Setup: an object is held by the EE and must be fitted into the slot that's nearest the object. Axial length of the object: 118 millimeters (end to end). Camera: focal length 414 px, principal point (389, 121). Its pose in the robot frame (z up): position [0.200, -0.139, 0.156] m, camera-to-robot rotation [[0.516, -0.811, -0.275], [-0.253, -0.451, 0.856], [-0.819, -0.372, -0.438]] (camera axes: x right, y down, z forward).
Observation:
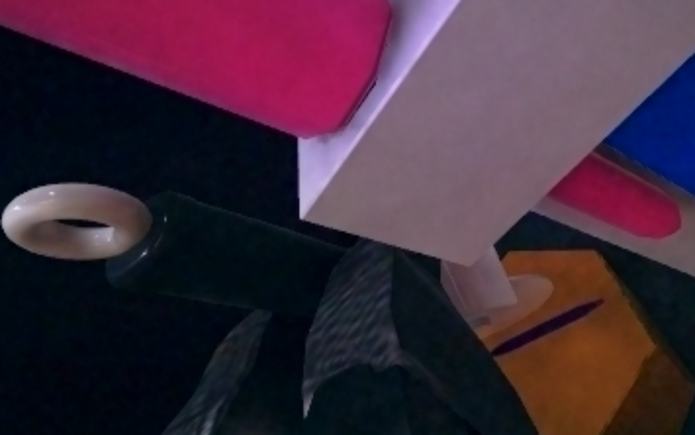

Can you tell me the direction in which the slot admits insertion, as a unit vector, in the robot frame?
[-0.32, -0.05, -0.95]
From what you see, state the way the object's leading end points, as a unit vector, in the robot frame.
[-0.24, 0.24, -0.94]
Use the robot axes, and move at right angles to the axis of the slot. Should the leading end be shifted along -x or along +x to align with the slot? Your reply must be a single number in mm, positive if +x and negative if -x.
4.8
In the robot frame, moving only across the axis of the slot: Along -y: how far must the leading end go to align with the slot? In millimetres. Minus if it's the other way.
-1.3
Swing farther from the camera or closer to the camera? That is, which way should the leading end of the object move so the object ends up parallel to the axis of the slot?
Closer
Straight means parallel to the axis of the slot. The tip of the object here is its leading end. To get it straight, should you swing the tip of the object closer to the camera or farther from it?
closer
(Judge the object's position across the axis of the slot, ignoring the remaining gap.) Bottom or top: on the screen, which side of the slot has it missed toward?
bottom
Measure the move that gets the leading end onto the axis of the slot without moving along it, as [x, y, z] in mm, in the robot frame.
[4.8, 1.3, -1.7]
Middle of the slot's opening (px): (540, 330)
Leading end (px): (507, 325)
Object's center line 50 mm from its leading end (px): (412, 302)
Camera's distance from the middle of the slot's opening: 14.9 cm
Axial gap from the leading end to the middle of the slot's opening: 13.8 mm
